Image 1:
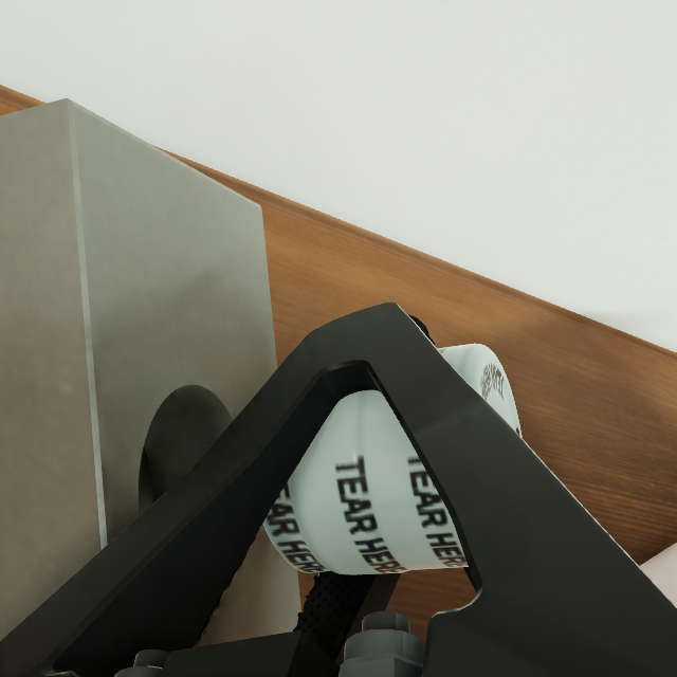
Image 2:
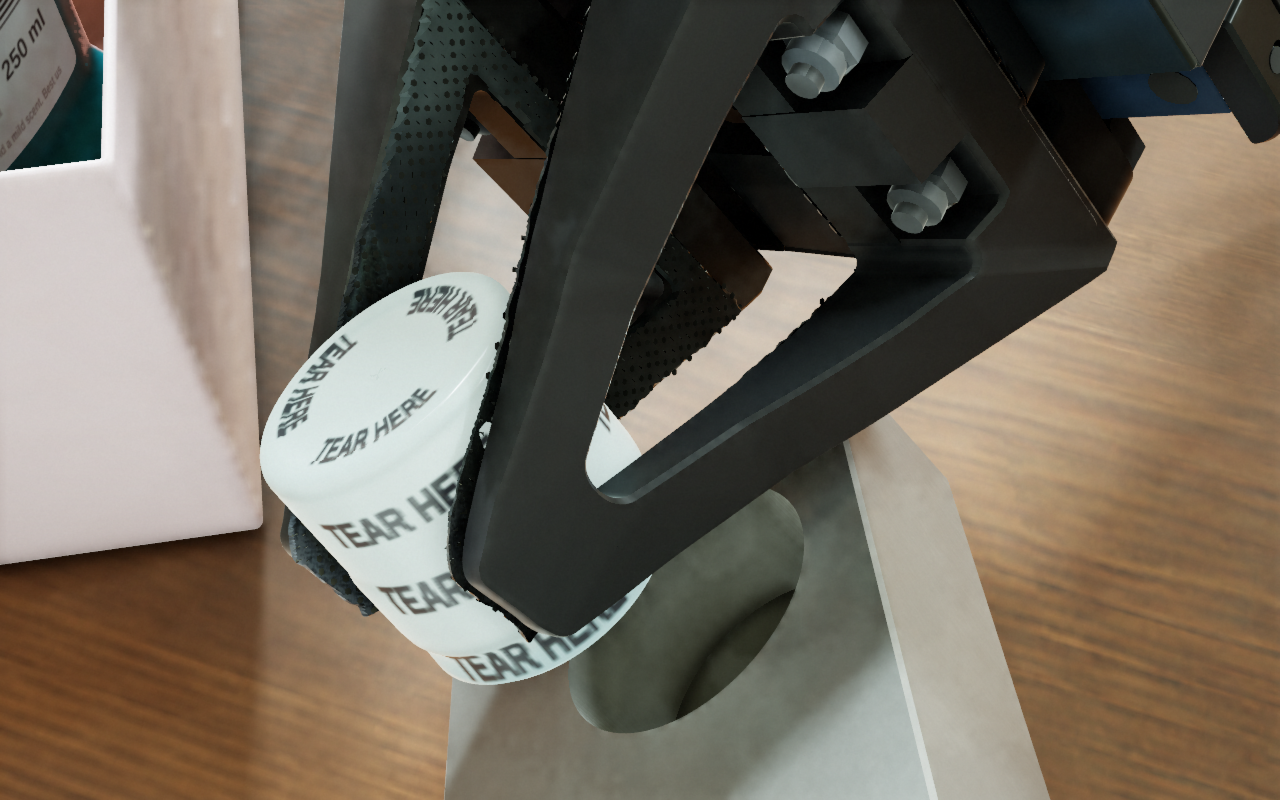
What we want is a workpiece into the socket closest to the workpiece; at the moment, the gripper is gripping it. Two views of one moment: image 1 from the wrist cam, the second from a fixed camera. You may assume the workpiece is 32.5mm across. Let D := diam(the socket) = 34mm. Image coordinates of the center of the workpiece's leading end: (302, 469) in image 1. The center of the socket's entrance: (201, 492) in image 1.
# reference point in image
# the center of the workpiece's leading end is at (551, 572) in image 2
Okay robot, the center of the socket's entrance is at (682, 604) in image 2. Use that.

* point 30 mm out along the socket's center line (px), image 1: (386, 479)
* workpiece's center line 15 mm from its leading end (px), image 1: (388, 460)
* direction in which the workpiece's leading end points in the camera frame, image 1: [-0.90, 0.16, 0.41]
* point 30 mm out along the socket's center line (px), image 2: (508, 443)
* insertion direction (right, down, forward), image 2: [0.62, 0.63, 0.47]
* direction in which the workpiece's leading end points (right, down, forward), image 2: [0.52, 0.67, 0.53]
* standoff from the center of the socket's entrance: 14.4 mm
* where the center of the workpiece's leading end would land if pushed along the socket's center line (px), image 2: (633, 645)
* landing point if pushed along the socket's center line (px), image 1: (221, 475)

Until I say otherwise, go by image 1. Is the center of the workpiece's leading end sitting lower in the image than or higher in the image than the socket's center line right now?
higher

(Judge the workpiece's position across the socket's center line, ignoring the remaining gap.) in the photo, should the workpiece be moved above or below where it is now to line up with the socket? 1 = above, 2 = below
2

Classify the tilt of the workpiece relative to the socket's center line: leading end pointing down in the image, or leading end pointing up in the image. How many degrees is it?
down, 1°

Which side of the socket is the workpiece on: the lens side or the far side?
the far side

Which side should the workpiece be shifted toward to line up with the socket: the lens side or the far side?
the lens side

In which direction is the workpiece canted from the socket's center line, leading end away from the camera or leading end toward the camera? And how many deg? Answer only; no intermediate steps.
away, 8°

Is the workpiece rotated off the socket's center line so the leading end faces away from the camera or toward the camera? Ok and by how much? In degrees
away, 8°

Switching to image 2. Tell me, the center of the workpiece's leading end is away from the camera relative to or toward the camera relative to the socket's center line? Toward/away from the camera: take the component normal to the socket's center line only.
away

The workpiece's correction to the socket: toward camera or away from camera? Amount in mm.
Toward camera, 1.9 mm.

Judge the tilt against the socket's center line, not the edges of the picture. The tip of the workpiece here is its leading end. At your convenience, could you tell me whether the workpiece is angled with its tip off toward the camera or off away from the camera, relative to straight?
Away

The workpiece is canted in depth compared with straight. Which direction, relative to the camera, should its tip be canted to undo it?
Toward the camera
